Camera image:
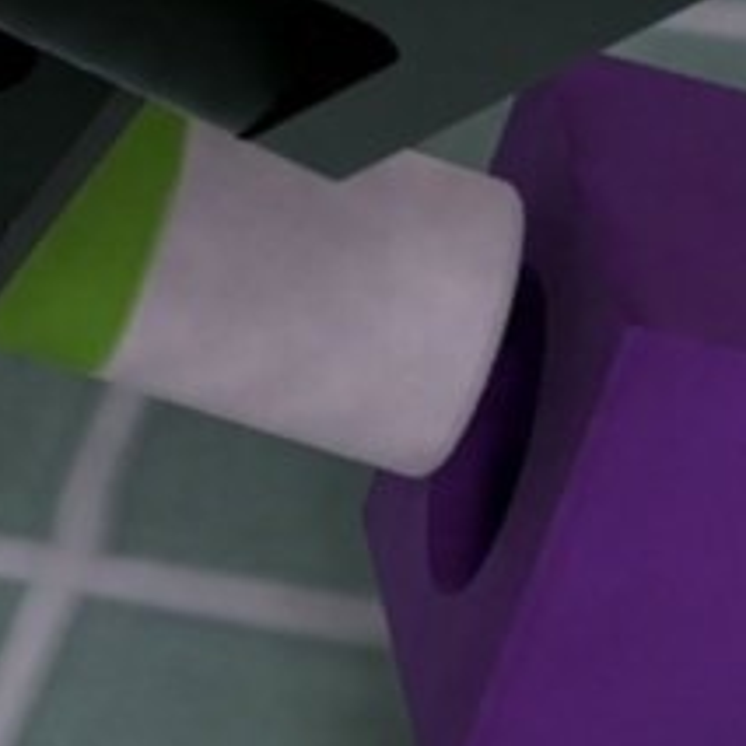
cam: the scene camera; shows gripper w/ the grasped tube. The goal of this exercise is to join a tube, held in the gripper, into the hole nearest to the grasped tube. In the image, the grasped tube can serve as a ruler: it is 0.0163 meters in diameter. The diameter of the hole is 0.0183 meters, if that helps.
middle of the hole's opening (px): [485, 429]
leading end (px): [472, 333]
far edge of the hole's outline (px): [442, 417]
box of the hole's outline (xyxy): [426, 263, 546, 595]
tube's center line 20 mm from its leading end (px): [115, 218]
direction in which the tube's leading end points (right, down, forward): [0.93, 0.29, 0.23]
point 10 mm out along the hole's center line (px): [308, 386]
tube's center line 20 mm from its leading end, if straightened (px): [111, 243]
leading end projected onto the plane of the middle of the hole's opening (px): [526, 347]

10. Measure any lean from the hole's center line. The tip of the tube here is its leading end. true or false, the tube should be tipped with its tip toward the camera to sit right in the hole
false

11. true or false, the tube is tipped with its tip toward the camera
true

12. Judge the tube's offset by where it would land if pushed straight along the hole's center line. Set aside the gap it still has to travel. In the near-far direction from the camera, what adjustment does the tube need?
Move it farther from the camera.
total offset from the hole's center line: 6 mm
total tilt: 5°
